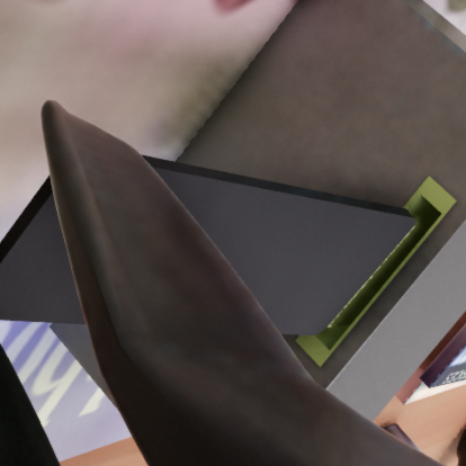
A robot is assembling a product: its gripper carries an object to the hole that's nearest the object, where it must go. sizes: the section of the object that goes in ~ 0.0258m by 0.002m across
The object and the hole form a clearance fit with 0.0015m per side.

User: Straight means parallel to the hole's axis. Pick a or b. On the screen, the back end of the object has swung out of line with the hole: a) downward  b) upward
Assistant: b

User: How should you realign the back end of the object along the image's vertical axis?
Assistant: Tilt it down

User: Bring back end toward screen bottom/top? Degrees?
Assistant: Toward screen bottom, 4°

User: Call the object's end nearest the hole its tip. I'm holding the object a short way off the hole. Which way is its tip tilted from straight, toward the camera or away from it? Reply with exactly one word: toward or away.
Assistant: toward

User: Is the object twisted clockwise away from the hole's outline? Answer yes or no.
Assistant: Yes

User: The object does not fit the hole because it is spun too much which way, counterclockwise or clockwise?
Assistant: clockwise

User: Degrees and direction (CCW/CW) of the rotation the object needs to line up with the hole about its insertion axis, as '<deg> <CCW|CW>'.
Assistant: 4 CCW
